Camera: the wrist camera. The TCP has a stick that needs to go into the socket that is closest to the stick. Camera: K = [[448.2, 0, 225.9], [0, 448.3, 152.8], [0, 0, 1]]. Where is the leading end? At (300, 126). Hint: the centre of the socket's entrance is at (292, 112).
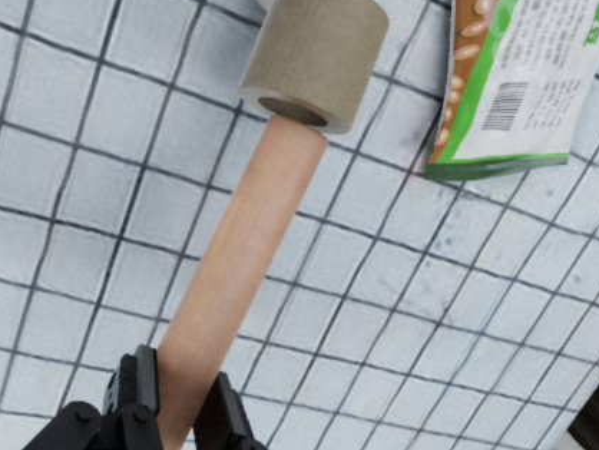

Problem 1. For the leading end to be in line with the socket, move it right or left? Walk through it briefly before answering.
Leading end at (300, 126), socket at (292, 112)
Gap along the axis ≈ 3.3 mm
Pushed straight in, it lands at (303, 119)
Its miss has a component of 12.9 px right
Scale that way ≈ 2.49 px/mm
Offset = 12.9 / 2.49 = 5.2 mm
Answer: left

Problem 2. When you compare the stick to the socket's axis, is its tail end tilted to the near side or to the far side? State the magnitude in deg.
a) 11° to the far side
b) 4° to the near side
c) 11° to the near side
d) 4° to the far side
d
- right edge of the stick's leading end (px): (330, 140)
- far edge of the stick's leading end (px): (299, 130)
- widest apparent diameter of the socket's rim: 74 px
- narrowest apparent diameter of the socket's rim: 17 px
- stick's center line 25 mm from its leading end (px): (274, 181)
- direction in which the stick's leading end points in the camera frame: [0.44, -0.90, 0.01]
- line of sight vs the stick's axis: 82°
